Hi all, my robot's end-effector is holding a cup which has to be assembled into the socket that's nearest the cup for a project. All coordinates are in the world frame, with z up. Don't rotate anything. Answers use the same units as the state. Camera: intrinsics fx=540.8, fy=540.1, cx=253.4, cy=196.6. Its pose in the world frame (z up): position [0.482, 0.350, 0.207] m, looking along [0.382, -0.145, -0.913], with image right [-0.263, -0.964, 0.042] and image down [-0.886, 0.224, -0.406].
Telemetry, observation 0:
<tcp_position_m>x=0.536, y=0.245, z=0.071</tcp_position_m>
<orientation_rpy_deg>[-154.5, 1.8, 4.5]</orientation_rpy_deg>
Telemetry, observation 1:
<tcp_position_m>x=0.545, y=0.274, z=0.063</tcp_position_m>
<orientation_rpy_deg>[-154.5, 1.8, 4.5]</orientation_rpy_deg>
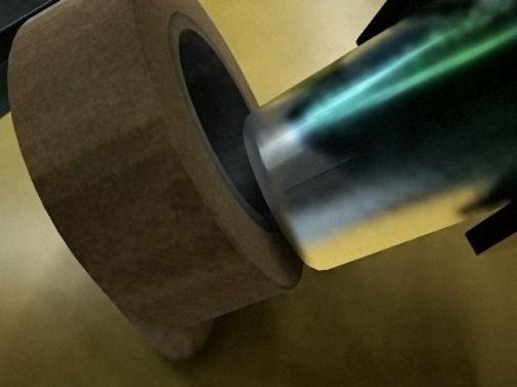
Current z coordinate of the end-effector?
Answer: 0.063

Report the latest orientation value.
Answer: [-154.5, 1.8, 4.5]

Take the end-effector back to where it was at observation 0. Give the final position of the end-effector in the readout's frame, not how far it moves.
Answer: x=0.536, y=0.245, z=0.071

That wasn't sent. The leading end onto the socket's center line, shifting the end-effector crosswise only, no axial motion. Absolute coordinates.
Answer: x=0.564, y=0.282, z=0.079
